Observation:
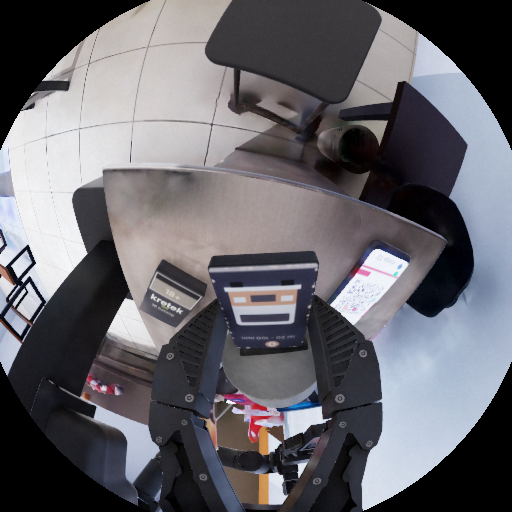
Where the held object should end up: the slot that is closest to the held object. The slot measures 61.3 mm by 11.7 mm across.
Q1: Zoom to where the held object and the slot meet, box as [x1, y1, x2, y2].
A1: [170, 200, 340, 370]
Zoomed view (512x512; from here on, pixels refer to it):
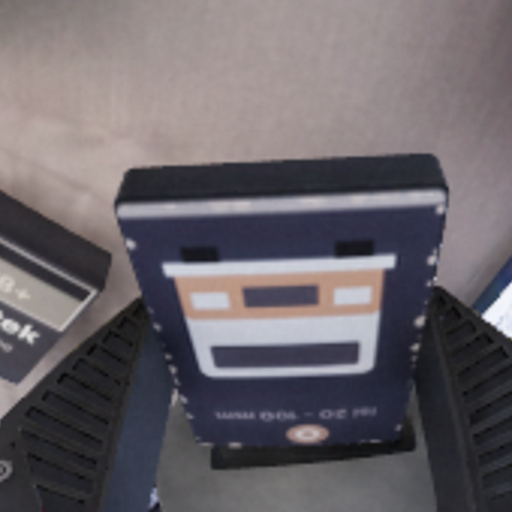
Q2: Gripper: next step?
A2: Swing the held object's rear end 5° to the left, pivoting on its leading end. Shift the held object 2.7 mm to the right and 3.6 mm nearer to the camera. Then push it straight in.
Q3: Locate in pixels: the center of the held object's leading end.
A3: (298, 433)
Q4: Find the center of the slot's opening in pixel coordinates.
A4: (311, 446)
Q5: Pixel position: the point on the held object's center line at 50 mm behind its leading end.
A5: (291, 334)
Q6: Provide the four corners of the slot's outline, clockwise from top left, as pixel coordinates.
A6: (211, 436), (412, 416), (417, 450), (209, 470)
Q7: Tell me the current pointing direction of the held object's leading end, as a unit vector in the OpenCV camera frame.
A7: [0.09, 0.80, 0.60]
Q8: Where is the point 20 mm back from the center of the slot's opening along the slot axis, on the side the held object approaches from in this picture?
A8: (303, 415)
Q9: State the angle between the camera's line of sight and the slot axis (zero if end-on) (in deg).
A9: 26°
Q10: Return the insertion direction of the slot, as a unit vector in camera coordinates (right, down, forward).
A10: [0.18, 0.79, 0.58]
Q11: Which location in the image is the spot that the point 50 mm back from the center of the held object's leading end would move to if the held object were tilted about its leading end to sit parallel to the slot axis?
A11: (269, 335)
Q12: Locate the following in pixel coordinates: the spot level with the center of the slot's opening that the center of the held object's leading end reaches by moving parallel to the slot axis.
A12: (300, 438)
